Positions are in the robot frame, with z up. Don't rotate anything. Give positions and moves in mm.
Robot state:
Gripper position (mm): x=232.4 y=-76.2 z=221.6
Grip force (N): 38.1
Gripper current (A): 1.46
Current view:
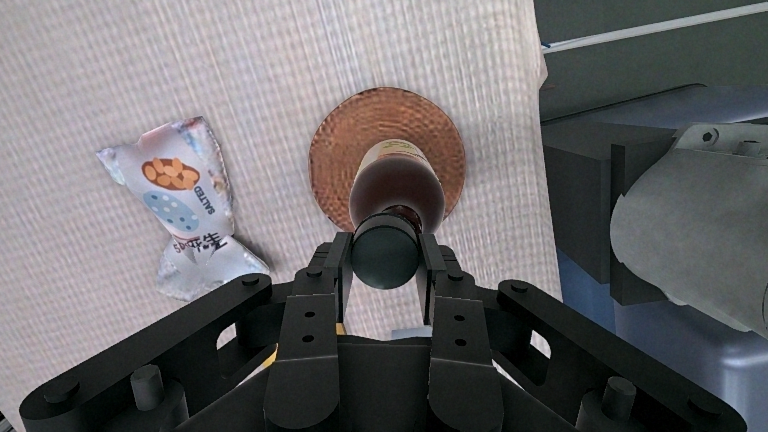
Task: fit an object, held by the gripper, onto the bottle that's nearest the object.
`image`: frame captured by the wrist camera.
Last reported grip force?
38.1 N

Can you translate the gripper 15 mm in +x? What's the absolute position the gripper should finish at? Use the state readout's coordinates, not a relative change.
x=247.4 y=-76.2 z=221.6
